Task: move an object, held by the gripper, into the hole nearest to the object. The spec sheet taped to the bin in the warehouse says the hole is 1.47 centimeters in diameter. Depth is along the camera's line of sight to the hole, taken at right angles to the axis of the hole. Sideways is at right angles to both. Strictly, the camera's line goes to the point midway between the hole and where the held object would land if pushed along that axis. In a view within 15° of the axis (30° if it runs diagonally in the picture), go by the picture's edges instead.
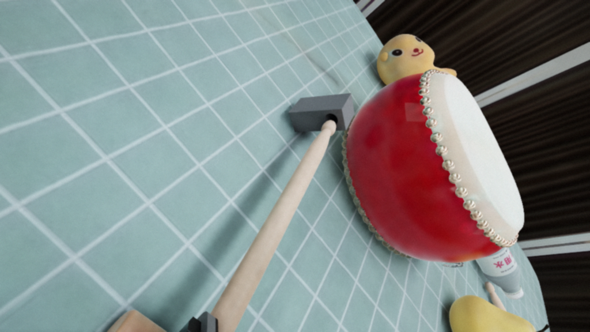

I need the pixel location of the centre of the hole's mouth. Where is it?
(330, 119)

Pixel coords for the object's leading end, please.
(331, 122)

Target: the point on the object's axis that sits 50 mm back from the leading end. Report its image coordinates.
(316, 151)

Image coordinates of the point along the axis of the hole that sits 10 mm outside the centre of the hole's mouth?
(327, 124)

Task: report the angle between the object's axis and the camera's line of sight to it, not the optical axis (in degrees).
35.3 degrees

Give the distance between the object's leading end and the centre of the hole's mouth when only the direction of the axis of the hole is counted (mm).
1 mm

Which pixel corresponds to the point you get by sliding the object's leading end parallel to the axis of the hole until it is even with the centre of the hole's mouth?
(332, 122)

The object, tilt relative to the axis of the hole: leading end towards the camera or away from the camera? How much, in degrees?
away, 0.5 degrees

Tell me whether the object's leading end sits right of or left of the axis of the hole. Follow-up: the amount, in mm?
right, 2 mm

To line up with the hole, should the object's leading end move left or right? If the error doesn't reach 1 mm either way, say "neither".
left

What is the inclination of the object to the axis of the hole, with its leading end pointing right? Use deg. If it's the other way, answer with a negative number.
-1.1
